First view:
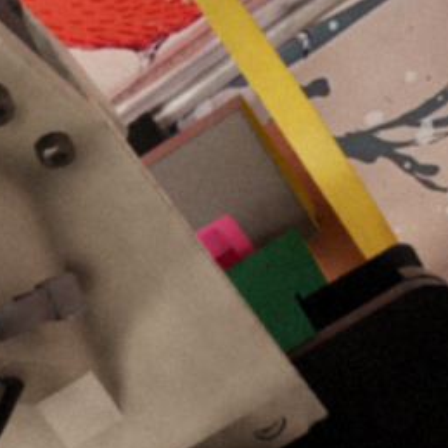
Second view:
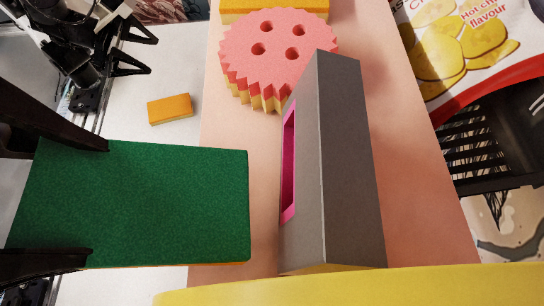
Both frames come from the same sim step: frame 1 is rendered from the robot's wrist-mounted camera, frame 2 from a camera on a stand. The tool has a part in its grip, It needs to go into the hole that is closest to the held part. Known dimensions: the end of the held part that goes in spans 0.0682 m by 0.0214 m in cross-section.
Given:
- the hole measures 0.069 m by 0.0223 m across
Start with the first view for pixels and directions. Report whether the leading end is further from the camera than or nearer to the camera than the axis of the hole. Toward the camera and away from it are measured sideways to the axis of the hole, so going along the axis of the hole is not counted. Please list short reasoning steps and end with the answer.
The first view: leading end at (239, 287), hole at (168, 281)
The second view: leading end at (246, 205), hole at (287, 159)
Let g be the gap along the axis, d the offset away from the first view's camera, and s the offset to the right in the first view
s ≈ 30.9 mm
In the first view it looks -4.3 mm out along the axis: 0.47 g + 0.88 d - 0.1 s = -4.3
In the second view it looks 21.0 mm out along the axis: 0.96 g + 0.28 d + 0.07 s = 21.0
Solving: g = 23.7 mm, d = -14.0 mm
=> nearer
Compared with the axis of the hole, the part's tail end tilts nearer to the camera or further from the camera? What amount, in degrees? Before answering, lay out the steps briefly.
Leading end at (239, 287)
10 mm back along its center line: (241, 297)
If it were straight, that would be at (239, 299)
The difference has a component of 2.0 px nearer to the camera
At about 2.2 px/mm, that's 2.0 / 2.2 = 0.9 mm
Its tail end leans asin(0.9 / 10) = 5° that way, so its leading end points further from the camera
=> nearer, 5°
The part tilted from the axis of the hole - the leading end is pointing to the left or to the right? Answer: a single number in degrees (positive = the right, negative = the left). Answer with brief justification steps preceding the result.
Leading end at (239, 287)
10 mm back along its center line: (241, 297)
If it were straight, that would be at (239, 299)
The difference has a component of 1.8 px to the right
At about 2.49 px/mm, that's 1.8 / 2.49 = 0.7 mm
Its tail end leans asin(0.7 / 10) = 4° that way, so its leading end points to the left
=> -4
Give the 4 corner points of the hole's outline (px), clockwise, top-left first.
(92, 300), (217, 224), (245, 263), (122, 334)
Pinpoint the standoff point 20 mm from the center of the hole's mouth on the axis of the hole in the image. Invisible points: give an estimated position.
(163, 303)
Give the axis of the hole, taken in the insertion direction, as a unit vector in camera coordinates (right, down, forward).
[-0.06, -0.43, 0.90]
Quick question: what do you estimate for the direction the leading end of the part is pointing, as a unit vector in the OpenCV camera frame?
[-0.14, -0.35, 0.92]
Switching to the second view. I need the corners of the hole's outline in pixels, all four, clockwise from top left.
(294, 108), (293, 204), (281, 213), (283, 125)
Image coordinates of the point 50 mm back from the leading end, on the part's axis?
(161, 204)
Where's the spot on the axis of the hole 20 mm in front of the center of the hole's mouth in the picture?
(259, 154)
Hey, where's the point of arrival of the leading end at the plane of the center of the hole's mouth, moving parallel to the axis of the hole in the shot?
(282, 210)
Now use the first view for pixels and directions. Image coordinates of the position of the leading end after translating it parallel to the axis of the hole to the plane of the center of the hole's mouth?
(239, 262)
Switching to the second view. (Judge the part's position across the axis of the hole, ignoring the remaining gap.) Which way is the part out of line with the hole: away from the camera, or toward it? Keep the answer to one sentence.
It is out of line toward the camera.
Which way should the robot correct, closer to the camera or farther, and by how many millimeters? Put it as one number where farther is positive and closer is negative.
+3.7 mm
